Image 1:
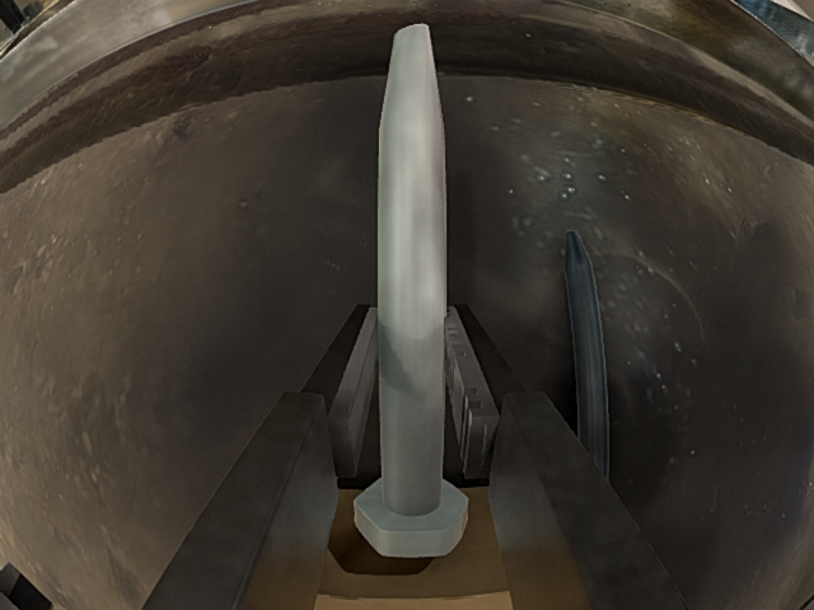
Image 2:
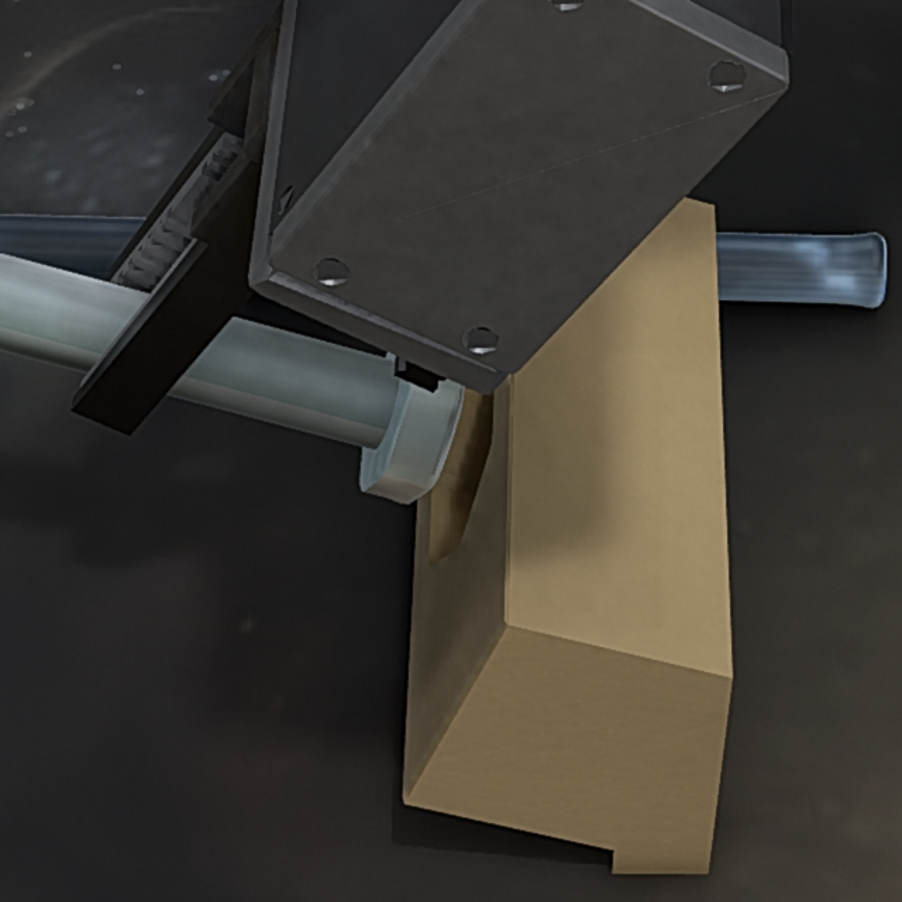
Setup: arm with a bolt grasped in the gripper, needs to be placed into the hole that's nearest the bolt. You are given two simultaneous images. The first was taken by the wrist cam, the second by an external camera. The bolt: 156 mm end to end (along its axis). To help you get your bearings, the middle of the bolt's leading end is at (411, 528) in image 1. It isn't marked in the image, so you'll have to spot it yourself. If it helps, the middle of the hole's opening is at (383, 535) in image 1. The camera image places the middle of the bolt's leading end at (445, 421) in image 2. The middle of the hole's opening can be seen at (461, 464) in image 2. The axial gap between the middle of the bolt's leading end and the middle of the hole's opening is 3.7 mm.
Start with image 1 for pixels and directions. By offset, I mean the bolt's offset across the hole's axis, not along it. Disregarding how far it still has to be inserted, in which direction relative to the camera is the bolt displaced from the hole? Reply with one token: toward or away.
toward
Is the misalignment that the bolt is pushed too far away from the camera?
No
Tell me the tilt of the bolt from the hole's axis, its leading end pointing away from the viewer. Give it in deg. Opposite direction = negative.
0
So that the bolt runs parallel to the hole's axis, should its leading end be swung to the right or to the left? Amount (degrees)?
1 degree right
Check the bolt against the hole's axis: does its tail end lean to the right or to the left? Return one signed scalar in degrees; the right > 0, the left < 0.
1
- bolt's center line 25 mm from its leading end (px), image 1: (412, 464)
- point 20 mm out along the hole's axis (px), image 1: (380, 487)
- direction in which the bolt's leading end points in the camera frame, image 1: [0.00, 1.00, 0.07]
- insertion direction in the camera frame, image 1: [0.02, 1.00, 0.06]
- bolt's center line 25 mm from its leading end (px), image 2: (321, 388)
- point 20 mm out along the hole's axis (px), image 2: (361, 439)
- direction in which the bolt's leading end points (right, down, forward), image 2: [0.94, 0.25, 0.22]
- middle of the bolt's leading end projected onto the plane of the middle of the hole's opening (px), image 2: (463, 426)
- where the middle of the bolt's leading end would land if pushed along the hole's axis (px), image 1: (411, 536)
